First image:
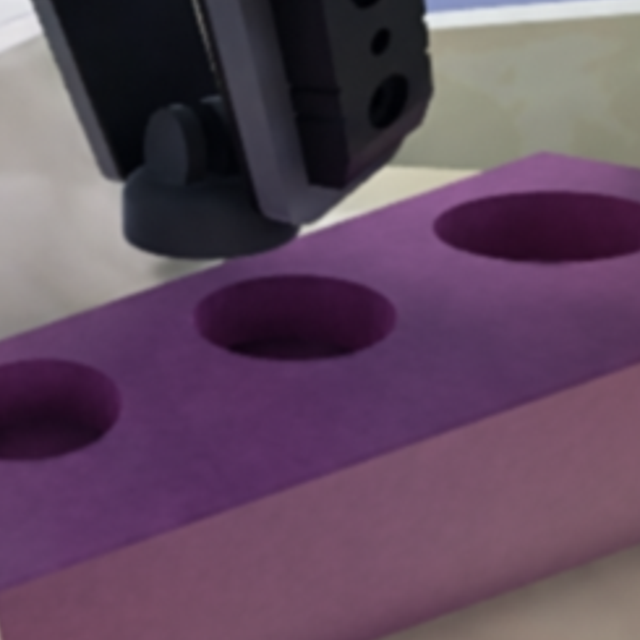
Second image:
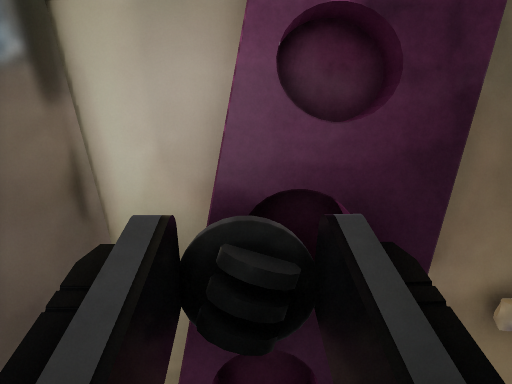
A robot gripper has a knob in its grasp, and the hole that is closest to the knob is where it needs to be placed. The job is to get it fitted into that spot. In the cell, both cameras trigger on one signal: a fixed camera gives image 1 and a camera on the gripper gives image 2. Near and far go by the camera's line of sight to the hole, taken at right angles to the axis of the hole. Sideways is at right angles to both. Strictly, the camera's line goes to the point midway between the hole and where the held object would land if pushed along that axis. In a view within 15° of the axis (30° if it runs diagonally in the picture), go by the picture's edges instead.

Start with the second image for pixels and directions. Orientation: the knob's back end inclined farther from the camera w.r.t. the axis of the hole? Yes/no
No
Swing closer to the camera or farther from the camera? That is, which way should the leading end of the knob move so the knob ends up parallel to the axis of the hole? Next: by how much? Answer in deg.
Closer, 5°
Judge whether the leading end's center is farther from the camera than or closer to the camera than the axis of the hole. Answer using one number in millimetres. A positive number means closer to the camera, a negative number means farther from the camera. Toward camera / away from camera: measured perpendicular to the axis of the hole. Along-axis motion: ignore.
0
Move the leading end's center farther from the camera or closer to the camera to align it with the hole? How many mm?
0 mm
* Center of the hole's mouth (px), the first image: (288, 314)
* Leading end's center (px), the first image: (207, 231)
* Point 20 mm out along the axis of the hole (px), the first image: (291, 193)
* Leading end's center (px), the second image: (247, 272)
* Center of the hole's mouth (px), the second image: (299, 241)
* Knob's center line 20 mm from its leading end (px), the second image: (248, 309)
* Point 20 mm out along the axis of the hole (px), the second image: (314, 272)
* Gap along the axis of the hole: 13 mm
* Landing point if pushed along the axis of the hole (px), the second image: (247, 253)
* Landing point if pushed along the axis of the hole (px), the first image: (209, 299)
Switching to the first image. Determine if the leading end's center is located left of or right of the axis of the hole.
Left
